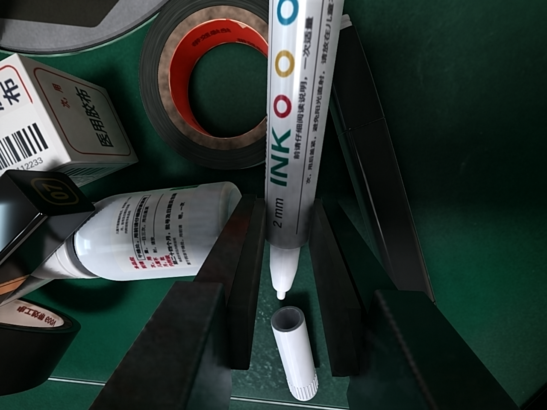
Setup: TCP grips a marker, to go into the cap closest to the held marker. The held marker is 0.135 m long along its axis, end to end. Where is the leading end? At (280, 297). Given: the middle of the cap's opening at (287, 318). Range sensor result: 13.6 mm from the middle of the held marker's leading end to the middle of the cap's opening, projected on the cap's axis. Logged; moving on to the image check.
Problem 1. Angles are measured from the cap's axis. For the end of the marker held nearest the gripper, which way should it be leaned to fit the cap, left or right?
left
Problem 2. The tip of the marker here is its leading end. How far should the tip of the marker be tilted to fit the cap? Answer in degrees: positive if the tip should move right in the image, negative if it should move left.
+12°
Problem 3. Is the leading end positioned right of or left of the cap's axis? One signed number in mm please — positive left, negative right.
0.6
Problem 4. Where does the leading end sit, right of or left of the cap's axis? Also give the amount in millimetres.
left, 0.6 mm
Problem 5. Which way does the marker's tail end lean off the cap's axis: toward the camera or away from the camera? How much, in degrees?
toward, 15 degrees
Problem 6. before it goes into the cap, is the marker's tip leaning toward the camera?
no
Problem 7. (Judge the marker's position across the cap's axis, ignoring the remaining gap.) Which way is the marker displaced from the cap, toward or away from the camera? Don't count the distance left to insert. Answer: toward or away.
toward
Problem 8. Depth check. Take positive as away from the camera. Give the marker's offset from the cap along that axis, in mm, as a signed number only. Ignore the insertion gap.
-3.1
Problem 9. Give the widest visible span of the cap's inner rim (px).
26 px
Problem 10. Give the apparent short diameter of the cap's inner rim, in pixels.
20 px
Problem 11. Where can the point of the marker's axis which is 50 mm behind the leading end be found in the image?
(290, 187)
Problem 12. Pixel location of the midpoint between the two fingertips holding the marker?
(287, 218)
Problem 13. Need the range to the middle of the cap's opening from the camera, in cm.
11.3 cm
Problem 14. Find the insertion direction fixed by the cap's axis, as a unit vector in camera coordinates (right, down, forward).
[0.21, 0.93, 0.30]
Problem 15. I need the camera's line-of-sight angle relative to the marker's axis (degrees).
37 degrees
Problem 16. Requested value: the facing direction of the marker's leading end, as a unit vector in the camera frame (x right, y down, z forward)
[-0.04, 0.85, 0.52]
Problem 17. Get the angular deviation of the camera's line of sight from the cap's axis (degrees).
46 degrees
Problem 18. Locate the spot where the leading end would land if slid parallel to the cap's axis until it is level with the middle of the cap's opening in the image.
(287, 324)
